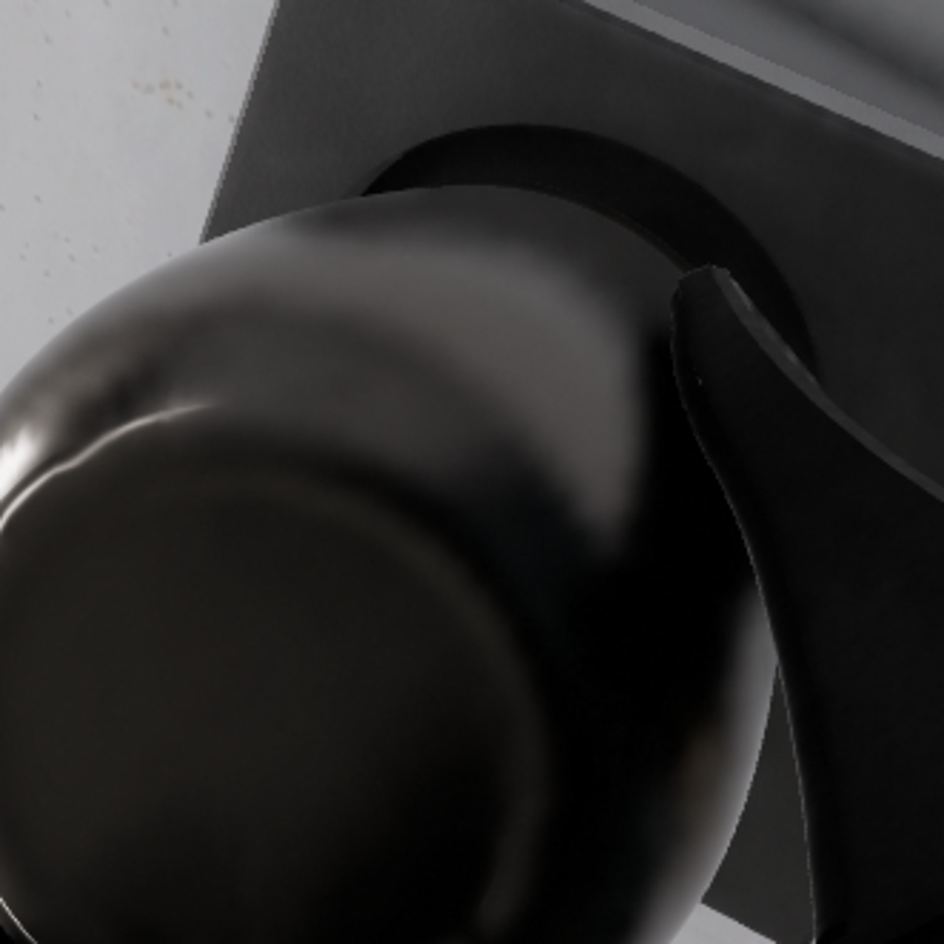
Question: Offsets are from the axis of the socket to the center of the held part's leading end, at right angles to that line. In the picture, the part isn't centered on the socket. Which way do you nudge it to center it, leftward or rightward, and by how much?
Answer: Rightward, 3.3 mm

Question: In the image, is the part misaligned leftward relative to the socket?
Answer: Yes

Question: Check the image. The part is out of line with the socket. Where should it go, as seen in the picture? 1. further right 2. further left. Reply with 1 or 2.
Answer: 1

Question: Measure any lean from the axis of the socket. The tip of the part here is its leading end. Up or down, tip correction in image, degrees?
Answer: Up 5°

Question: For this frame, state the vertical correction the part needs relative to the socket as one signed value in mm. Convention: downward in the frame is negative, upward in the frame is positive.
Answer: +4.1 mm

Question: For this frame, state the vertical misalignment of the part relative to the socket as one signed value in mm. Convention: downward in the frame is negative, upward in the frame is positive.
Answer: -4.1 mm

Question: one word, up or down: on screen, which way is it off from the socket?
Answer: down

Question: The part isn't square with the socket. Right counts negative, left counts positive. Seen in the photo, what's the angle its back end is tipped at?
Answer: -4°

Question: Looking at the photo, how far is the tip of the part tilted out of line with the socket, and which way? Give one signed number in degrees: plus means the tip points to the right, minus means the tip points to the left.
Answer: -4°
